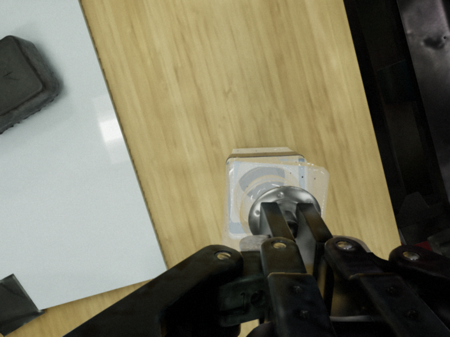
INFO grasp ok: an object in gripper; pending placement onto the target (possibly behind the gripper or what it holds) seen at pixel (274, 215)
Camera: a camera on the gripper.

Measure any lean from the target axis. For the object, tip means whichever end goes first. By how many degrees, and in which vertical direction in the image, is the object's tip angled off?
18° up

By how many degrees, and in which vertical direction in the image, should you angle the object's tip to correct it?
18° down

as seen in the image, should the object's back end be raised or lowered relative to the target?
it should be raised.

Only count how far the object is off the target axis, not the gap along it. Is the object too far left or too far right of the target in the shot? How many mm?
Right, 4.1 mm
